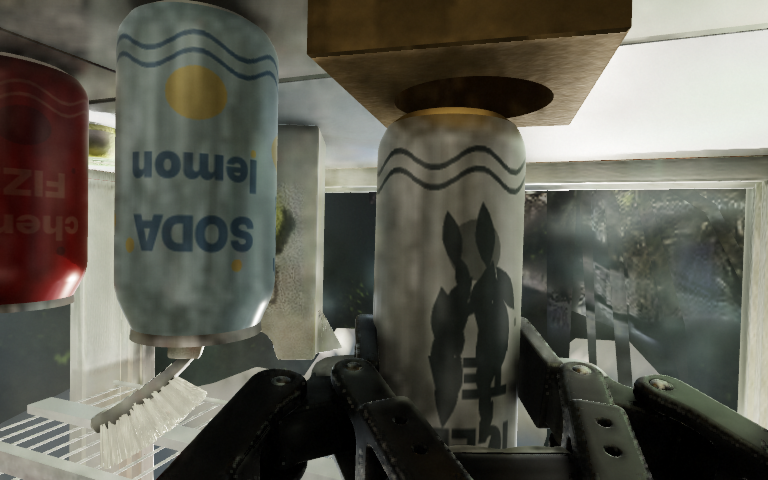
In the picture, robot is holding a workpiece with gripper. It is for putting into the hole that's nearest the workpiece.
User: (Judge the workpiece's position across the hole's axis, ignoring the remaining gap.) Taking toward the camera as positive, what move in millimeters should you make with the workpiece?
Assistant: 6.4 mm

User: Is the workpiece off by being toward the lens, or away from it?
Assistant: Away from the lens, 6.4 mm.

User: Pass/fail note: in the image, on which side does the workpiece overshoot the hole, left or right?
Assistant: Left

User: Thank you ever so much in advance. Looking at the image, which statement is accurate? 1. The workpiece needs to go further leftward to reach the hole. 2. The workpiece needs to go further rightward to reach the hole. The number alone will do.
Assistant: 2

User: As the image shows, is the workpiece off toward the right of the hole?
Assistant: No
